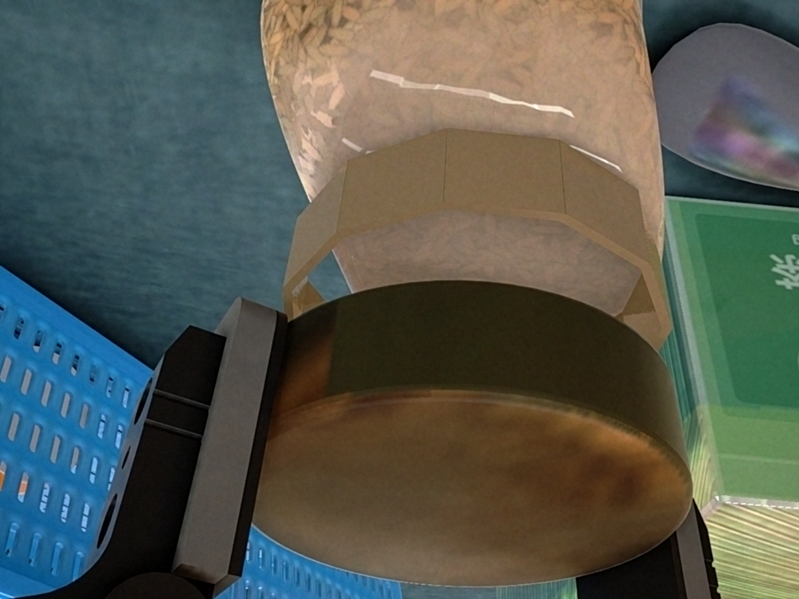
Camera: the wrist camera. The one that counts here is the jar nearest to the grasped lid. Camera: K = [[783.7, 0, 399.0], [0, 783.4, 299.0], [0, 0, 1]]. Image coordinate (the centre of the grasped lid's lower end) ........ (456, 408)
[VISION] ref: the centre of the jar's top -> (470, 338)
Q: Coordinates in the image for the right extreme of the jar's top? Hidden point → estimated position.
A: (665, 343)
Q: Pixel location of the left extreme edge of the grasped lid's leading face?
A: (251, 403)
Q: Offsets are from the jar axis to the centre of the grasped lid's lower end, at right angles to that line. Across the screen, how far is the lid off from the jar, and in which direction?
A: 2.0 mm to the left
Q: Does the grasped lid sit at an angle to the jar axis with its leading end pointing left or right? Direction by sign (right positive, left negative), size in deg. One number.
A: -0.8
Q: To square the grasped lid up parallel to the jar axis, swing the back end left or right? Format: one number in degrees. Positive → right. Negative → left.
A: -0.8
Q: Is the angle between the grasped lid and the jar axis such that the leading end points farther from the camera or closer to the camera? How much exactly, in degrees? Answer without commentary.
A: Farther, 0.1°
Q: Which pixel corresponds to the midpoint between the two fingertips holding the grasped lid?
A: (450, 411)
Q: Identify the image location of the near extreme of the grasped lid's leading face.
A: (457, 274)
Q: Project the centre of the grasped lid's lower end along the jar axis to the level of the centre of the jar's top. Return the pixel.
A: (457, 371)
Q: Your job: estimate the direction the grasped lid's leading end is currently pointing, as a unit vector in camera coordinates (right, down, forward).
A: [0.06, -0.79, 0.62]
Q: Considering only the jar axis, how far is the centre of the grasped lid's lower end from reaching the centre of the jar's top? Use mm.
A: 7.0 mm
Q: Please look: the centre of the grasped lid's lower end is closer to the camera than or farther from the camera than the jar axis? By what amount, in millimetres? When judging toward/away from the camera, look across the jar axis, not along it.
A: Farther, 9.3 mm
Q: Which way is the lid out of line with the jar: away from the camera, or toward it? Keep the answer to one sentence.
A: It is out of line away from the camera.
